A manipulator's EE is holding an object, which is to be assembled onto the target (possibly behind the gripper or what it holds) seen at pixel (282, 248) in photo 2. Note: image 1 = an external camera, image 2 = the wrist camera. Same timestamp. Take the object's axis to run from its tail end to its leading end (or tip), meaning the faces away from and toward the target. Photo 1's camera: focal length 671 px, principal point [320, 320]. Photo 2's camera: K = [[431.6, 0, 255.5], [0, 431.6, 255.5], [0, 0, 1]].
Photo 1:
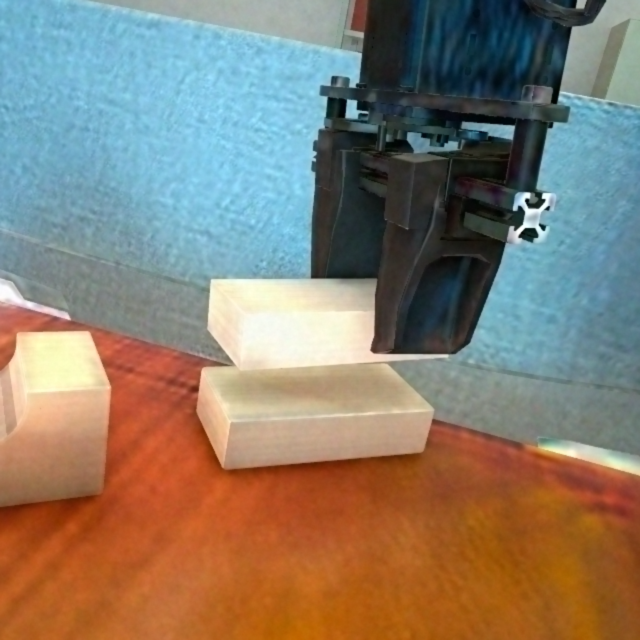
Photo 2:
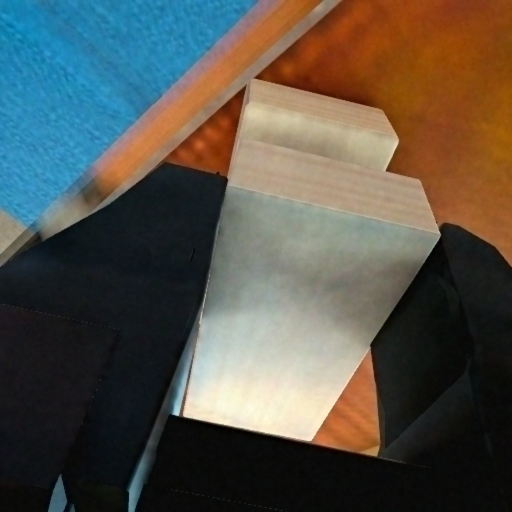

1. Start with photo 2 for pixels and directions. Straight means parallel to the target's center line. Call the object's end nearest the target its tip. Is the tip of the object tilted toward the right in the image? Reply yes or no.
yes

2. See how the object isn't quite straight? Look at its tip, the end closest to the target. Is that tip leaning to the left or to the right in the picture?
Right

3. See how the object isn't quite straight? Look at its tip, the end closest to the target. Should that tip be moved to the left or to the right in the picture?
Left
